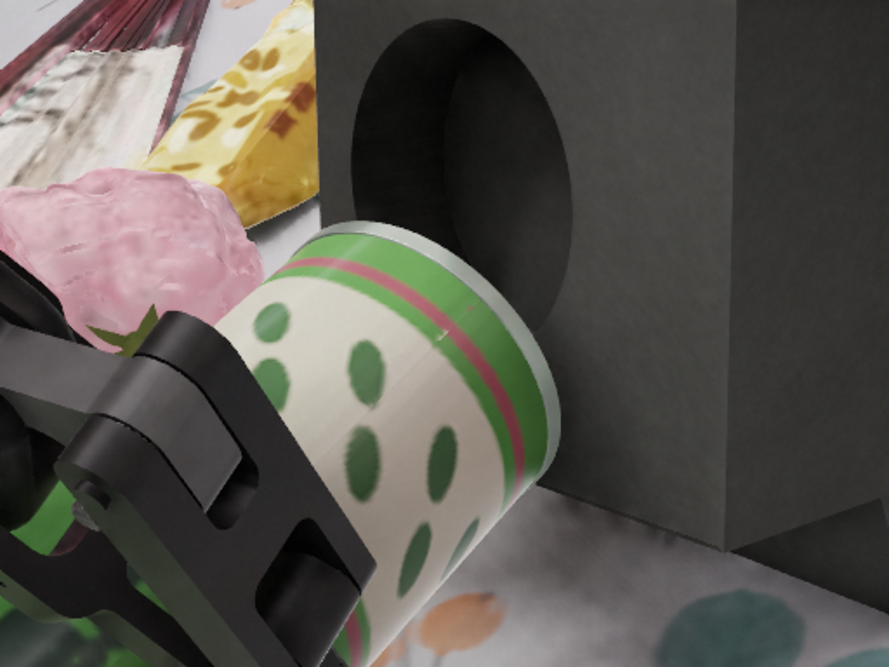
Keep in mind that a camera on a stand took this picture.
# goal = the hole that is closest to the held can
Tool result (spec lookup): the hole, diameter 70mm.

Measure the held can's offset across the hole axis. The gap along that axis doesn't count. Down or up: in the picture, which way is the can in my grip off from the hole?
down

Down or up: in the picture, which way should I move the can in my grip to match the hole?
up

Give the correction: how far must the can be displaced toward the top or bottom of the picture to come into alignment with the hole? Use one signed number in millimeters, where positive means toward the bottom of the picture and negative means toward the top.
-32.3 mm

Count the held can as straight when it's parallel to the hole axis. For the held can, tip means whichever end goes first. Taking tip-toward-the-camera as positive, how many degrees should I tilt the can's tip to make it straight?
5 degrees

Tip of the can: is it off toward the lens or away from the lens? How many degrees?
Away from the lens, 5°

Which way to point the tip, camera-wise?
Toward the camera.

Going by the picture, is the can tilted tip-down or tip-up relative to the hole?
tip-up
